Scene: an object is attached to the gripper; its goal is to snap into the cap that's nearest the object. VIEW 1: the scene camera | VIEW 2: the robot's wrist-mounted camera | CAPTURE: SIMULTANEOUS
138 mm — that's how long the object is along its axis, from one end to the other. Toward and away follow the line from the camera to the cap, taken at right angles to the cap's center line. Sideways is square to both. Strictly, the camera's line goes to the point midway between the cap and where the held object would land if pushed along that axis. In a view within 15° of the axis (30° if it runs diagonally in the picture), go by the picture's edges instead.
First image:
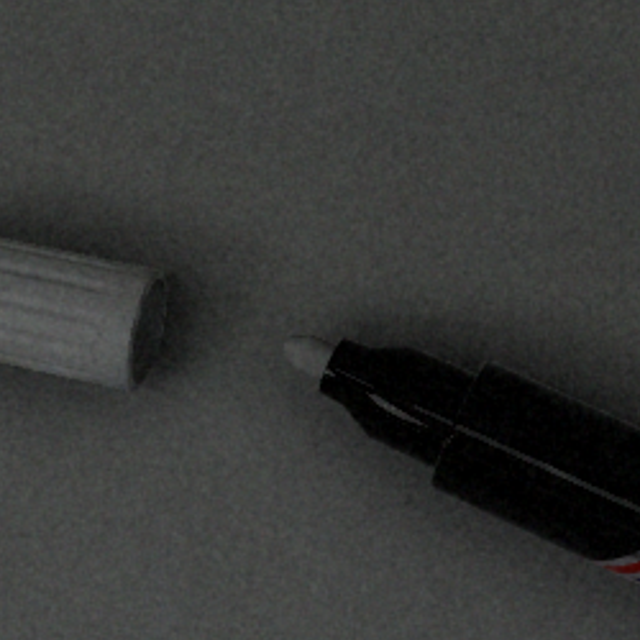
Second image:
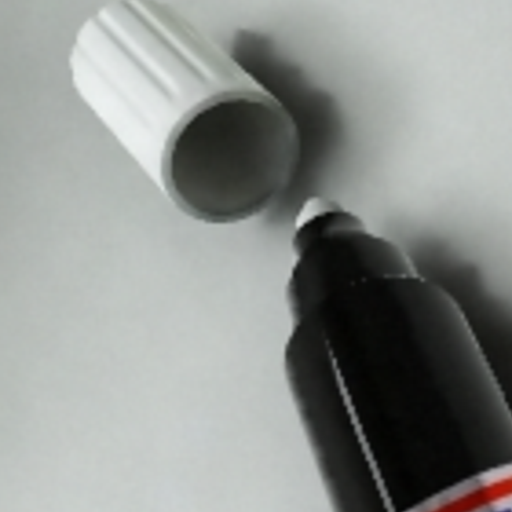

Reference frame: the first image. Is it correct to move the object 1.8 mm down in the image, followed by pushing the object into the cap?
Not yet. Swing the object's tail end 12° up in the image and 5° away from the camera, pivoting on its leading end. Then make that move, and push it straight in.
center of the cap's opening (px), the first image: (148, 331)
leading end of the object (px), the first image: (282, 342)
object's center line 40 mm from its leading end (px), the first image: (620, 496)
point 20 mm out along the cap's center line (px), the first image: (331, 370)
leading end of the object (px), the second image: (314, 204)
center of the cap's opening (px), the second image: (232, 158)
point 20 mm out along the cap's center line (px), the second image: (317, 246)
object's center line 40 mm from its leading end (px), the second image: (440, 502)
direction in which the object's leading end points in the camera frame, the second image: [-0.40, -0.56, 0.72]
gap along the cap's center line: 14.1 mm
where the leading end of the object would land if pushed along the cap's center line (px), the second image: (254, 144)
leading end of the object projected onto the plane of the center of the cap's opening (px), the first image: (155, 315)
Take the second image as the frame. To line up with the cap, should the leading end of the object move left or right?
left
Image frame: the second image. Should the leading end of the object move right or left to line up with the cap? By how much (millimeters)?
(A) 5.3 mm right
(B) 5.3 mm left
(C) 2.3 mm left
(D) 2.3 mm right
C
